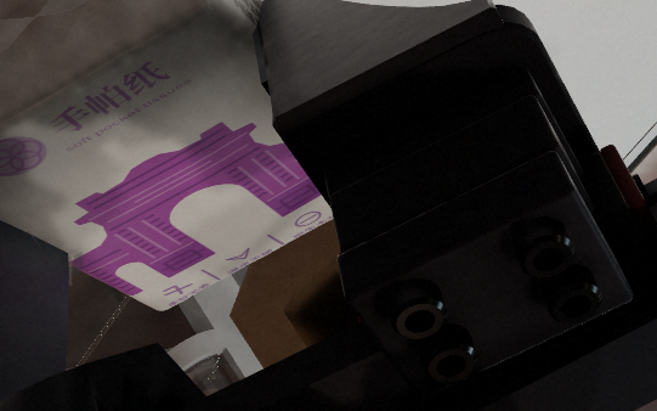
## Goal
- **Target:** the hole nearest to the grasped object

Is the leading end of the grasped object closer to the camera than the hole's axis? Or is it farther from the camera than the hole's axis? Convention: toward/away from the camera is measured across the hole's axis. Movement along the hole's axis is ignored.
Closer

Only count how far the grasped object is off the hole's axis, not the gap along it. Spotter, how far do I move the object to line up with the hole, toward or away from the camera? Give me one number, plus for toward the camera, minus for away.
-5.5 mm

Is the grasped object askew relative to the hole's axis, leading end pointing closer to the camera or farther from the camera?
Closer

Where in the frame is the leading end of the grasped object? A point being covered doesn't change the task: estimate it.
(257, 192)

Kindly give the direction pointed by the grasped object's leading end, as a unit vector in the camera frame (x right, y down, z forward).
[0.39, 0.50, 0.77]

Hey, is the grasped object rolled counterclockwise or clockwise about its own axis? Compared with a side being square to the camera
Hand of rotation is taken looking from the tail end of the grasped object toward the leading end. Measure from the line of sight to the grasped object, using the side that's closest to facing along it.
Clockwise

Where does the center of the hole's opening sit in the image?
(386, 282)

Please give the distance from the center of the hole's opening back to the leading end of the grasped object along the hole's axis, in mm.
94.9

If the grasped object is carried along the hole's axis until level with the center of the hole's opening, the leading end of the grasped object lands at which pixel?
(413, 272)

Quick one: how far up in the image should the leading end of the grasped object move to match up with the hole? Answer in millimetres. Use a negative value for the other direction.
-5.3

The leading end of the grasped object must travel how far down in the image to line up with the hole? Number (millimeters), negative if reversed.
5.3

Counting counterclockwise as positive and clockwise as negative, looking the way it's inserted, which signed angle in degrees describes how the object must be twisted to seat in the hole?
14°

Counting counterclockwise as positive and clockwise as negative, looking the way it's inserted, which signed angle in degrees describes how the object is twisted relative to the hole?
-14°

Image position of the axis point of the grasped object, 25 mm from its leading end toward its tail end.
(196, 145)

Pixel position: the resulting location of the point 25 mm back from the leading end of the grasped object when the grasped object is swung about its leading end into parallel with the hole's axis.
(196, 161)

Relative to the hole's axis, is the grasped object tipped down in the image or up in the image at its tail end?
Up

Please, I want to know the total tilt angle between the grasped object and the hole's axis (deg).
7
